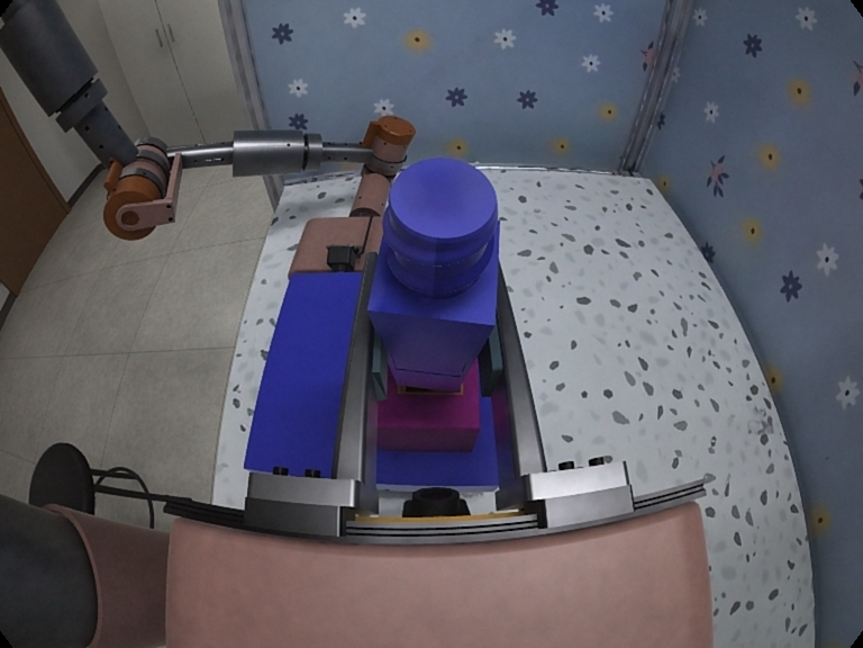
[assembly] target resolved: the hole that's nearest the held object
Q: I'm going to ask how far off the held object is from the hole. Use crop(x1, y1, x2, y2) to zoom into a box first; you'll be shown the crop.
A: crop(260, 130, 590, 460)
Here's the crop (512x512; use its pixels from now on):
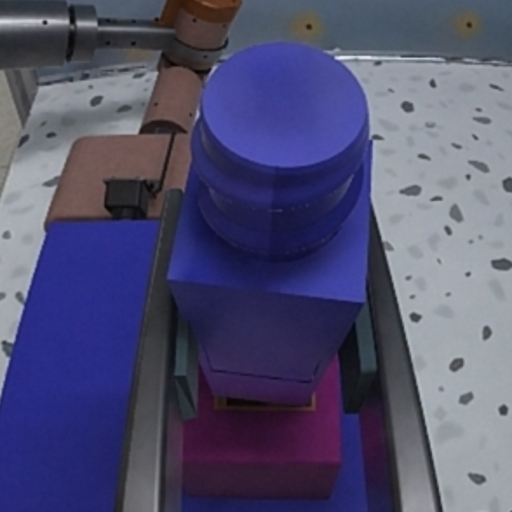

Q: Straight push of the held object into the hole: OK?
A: Not yet. Swing the held object's tail end 14.0 degrees farther from the camera, pivoting on its leading end. Twist it 5.7 degrees counterclockwise, as seen from its tail end. Then push it straight in.

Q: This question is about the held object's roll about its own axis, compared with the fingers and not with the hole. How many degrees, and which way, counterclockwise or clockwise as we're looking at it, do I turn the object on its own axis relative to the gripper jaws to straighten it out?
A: 8.2 degrees counterclockwise

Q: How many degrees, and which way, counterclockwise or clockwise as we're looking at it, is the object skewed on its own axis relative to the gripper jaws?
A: 8.2 degrees clockwise

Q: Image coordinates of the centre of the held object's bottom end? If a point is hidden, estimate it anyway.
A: (265, 356)

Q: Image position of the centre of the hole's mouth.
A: (265, 364)

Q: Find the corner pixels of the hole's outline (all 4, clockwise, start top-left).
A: (222, 324), (310, 325), (311, 406), (217, 405)

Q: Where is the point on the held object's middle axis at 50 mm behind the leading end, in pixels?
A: (268, 305)

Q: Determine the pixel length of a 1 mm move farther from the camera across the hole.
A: 2.7

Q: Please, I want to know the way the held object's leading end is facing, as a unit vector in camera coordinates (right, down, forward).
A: [-0.02, 0.33, 0.94]

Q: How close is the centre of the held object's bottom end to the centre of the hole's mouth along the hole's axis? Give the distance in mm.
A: 6.2 mm

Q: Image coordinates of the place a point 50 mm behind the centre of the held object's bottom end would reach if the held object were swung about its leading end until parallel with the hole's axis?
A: (260, 261)

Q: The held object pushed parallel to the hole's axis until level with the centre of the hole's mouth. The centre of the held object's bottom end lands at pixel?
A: (265, 364)
